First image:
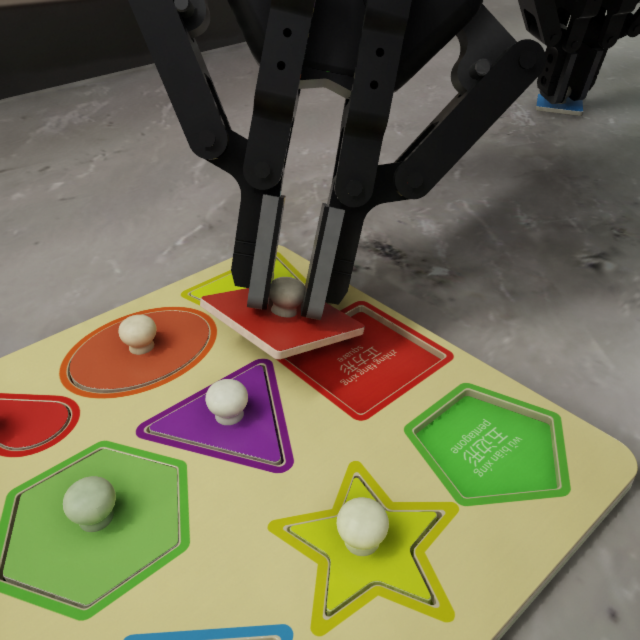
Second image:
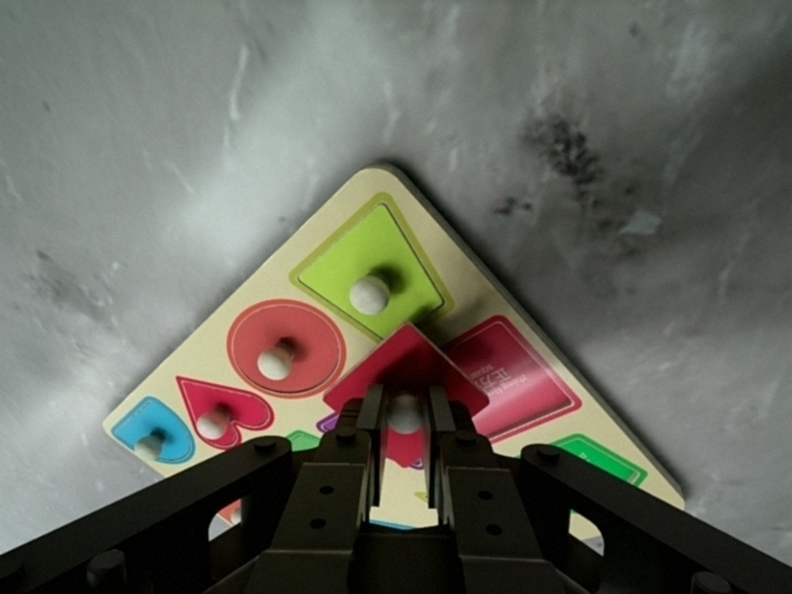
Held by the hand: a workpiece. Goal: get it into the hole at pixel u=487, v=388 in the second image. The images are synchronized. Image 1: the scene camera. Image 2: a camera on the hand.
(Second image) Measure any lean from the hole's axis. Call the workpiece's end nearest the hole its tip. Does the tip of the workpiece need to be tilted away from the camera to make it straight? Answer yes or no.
no
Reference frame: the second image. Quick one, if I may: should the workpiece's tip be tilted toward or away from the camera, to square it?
Toward
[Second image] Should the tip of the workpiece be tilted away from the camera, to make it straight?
No
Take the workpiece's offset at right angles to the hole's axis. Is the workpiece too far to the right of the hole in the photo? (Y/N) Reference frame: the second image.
N
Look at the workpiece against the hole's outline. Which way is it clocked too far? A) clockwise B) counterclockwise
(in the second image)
B
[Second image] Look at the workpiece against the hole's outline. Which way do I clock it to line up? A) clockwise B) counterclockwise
A
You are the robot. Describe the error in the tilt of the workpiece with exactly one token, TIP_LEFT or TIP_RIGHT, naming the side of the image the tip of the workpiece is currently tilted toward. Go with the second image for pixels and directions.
TIP_LEFT
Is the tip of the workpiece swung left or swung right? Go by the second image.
It's swung left.
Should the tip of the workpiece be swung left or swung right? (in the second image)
It should be swung right.
